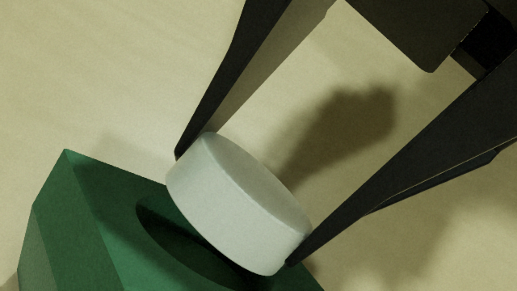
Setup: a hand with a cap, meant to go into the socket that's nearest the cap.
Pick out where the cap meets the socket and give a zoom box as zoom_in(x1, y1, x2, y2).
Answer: zoom_in(60, 1, 350, 291)
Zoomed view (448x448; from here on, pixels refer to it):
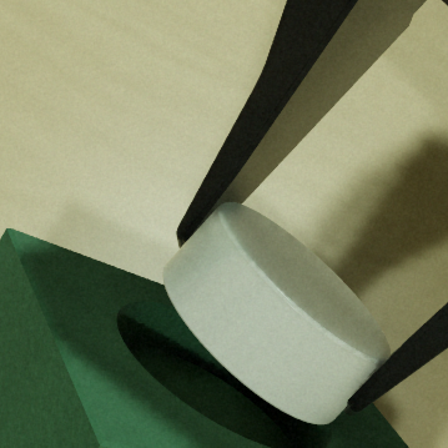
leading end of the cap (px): (250, 340)
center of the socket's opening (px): (226, 373)
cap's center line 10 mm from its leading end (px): (284, 303)
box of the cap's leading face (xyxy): [161, 261, 334, 425]
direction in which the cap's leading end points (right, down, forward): [-0.66, 0.73, 0.18]
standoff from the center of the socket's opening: 5 mm
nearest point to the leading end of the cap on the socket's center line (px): (240, 351)
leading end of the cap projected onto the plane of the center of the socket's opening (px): (237, 361)
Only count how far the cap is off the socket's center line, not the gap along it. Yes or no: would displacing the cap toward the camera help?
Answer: Yes
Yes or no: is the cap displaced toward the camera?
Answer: No
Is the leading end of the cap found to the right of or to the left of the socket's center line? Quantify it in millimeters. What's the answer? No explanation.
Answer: 1 mm right
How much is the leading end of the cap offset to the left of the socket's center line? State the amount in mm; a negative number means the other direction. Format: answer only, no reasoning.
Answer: -1
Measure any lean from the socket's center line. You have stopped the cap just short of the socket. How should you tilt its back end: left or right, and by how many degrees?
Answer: Left, 10°
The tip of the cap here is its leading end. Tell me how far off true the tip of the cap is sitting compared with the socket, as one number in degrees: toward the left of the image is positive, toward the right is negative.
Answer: 10°
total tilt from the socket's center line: 10°
